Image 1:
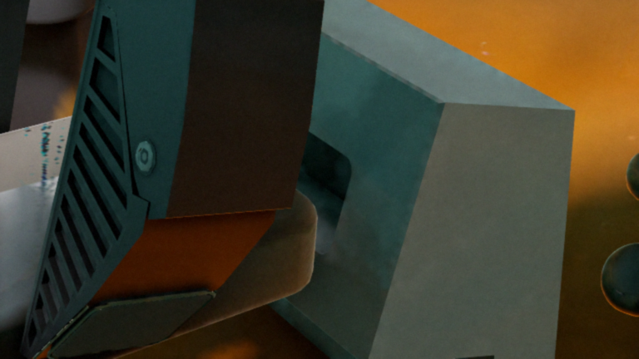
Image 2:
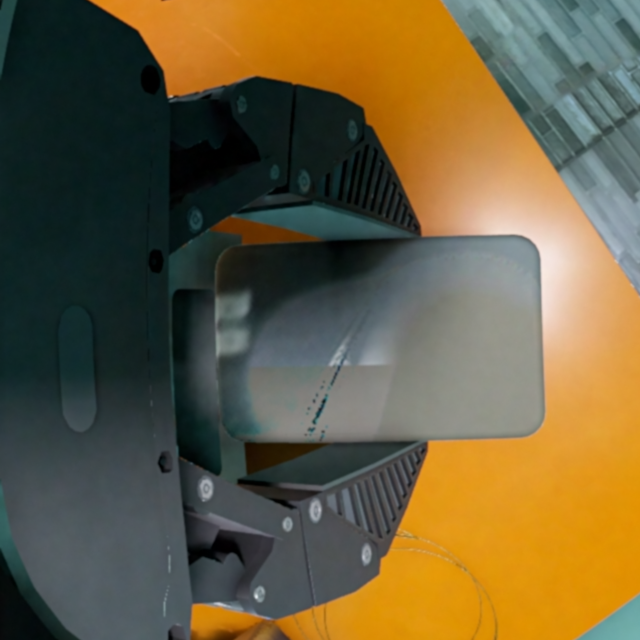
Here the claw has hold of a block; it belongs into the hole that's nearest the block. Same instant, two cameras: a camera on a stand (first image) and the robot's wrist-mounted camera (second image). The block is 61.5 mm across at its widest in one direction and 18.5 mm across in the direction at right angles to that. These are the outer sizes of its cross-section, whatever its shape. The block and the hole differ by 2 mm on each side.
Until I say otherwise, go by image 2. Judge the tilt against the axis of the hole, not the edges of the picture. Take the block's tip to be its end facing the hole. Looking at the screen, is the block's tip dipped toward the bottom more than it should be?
Yes

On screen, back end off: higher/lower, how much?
Higher, 5°

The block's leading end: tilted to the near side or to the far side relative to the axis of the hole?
Near side

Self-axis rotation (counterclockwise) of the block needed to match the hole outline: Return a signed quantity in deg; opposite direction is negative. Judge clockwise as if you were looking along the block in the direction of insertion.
3

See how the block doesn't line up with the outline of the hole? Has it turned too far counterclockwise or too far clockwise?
clockwise

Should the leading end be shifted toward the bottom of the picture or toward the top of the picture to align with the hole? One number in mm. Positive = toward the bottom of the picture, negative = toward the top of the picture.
15

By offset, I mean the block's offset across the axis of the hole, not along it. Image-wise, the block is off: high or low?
High
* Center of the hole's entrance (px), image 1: (258, 151)
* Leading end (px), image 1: (244, 181)
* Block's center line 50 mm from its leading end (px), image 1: (31, 246)
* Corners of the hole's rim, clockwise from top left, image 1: (196, 56), (355, 162), (327, 259), (175, 142)
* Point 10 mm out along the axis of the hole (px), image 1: (221, 150)
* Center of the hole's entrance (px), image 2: (195, 387)
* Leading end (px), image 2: (224, 343)
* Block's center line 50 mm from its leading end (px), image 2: (367, 340)
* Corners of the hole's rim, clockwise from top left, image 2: (172, 288), (215, 289), (222, 475), (181, 490)
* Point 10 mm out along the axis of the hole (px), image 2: (216, 390)
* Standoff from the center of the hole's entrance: 13 mm
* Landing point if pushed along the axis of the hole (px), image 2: (196, 341)
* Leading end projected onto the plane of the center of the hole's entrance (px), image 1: (294, 182)
